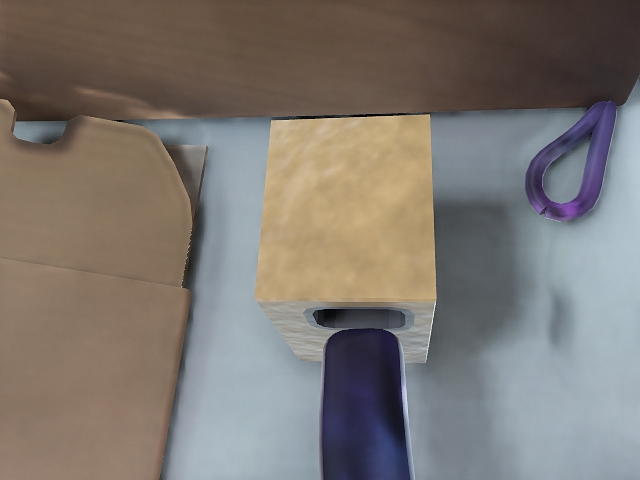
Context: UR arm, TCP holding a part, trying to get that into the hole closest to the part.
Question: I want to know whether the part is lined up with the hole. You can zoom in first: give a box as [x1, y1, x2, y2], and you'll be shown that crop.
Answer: [220, 210, 490, 480]
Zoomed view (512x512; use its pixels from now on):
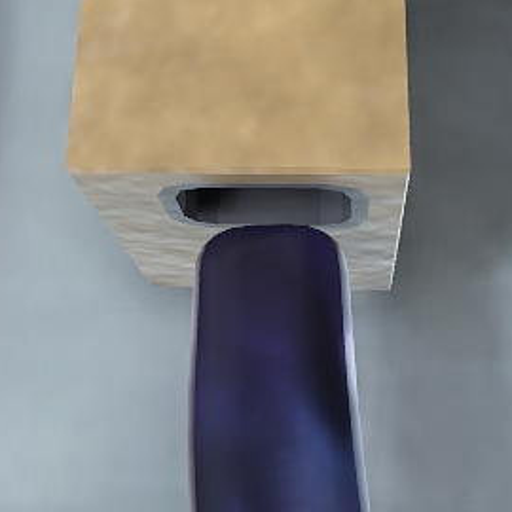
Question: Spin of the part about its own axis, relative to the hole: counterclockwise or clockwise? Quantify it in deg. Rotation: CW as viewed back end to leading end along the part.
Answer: 1.1 degrees clockwise
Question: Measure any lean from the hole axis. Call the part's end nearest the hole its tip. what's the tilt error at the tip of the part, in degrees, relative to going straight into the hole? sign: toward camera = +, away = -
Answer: -7.3°
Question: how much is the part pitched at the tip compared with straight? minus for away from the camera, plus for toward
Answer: -7.3°
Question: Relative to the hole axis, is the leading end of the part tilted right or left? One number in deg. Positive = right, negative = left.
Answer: -3.2
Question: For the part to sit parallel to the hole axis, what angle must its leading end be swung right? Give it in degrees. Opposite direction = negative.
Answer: +3.2
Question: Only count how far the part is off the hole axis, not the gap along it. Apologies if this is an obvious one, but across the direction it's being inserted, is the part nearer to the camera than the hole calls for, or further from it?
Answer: further
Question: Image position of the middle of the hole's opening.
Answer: (264, 207)
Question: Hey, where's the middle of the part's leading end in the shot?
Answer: (269, 235)
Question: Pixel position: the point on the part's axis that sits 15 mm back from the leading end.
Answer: (274, 369)
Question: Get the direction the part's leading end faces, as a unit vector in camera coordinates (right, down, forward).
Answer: [0.00, -0.86, 0.52]
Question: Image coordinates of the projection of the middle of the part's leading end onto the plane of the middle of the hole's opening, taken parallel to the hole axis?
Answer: (269, 215)
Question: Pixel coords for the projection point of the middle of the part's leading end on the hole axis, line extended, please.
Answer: (264, 227)
